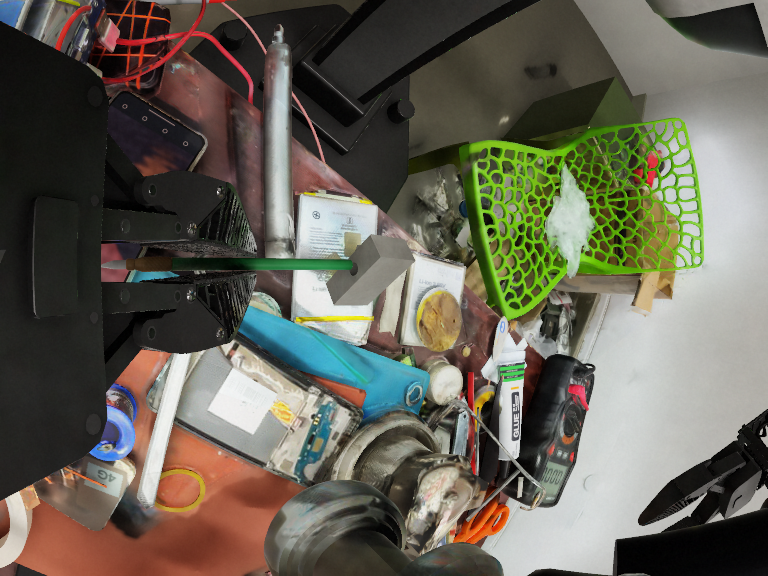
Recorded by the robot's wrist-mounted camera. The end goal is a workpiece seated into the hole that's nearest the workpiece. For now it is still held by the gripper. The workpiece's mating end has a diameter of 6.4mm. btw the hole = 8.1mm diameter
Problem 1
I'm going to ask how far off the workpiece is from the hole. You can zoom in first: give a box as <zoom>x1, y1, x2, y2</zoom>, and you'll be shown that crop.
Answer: <zoom>290, 230, 390, 330</zoom>
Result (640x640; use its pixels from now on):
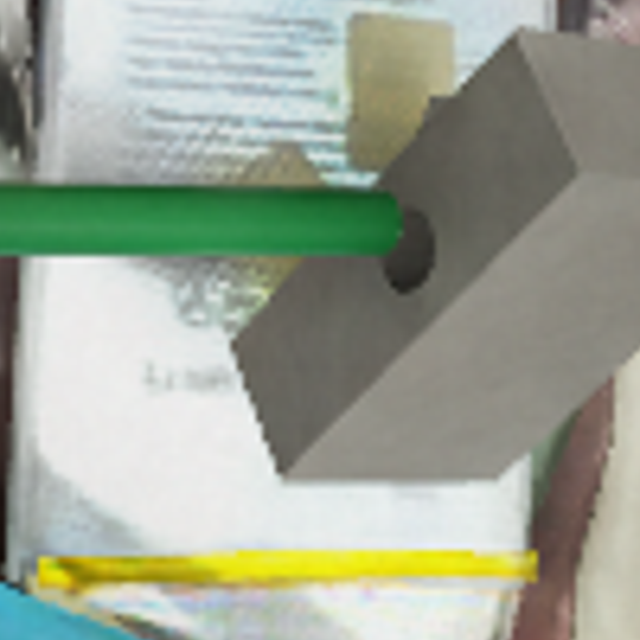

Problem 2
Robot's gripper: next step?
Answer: Swing the workpiece's back end 3.3 deg up in the image, pivoting on its leading end. Move the workpiece 2 mm down in the image and 2 mm towards the camera. Then slide it straight in.
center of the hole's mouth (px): (407, 249)
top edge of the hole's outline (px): (410, 207)
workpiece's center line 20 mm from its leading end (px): (214, 220)
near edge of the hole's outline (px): (434, 252)
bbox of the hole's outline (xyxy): [379, 207, 434, 292]
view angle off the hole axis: 49.9 deg
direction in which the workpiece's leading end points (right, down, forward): [0.71, -0.03, 0.70]
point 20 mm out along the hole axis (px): (238, 237)
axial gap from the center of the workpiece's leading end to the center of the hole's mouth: 2 mm
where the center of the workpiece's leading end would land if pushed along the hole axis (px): (397, 223)
